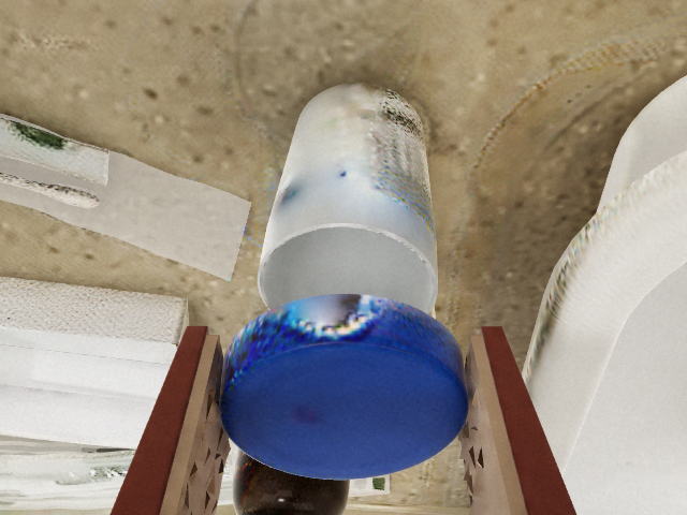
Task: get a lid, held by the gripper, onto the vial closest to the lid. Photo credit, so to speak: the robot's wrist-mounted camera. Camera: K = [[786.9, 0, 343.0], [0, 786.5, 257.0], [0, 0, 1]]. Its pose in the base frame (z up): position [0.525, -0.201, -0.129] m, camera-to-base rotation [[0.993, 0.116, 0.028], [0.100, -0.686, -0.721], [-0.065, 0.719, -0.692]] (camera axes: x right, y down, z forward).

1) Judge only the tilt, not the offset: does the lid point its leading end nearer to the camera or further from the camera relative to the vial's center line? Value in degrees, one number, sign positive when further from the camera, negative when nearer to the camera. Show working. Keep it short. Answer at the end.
If it were straight, the lid would be seen about 54° from end-on
It's seen about 54° from end-on
Its tail end leans 54 - 54 = 0°
So: 0
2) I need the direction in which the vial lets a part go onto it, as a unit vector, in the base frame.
[0.00, 0.00, -1.00]
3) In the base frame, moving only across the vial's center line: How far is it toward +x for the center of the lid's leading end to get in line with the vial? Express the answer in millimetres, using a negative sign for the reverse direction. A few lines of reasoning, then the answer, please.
Move to the right ≈ -0.5 mm, along [1.00, 0.05, 0.00]
Move further from the camera ≈ 9.8 mm, along [0.05, -1.00, 0.00]
x: -0.5 × 1.0 + 9.8 × 0.05 = 0.0 mm
So: 0.0
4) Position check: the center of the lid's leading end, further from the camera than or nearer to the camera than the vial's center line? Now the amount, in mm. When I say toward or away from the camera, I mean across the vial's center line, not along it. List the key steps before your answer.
Leading end at (343, 371), vial at (347, 289)
Gap along the axis ≈ 27.0 mm
Pushed straight on, it lands at (352, 256)
Its miss has a component of 33.8 px nearer to the camera
Scale that way ≈ 3.45 px/mm
Offset = 33.8 / 3.45 = 9.8 mm
So: 9.8 mm nearer
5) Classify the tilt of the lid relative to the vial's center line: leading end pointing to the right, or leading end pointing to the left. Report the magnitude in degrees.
5° left
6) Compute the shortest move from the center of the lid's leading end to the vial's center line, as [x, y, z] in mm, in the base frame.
[0.0, -9.8, 0.0]
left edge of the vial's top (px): (256, 282)
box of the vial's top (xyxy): [257, 223, 439, 346]
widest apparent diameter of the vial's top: 181 px
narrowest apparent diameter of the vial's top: 119 px
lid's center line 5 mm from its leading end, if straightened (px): (341, 396)
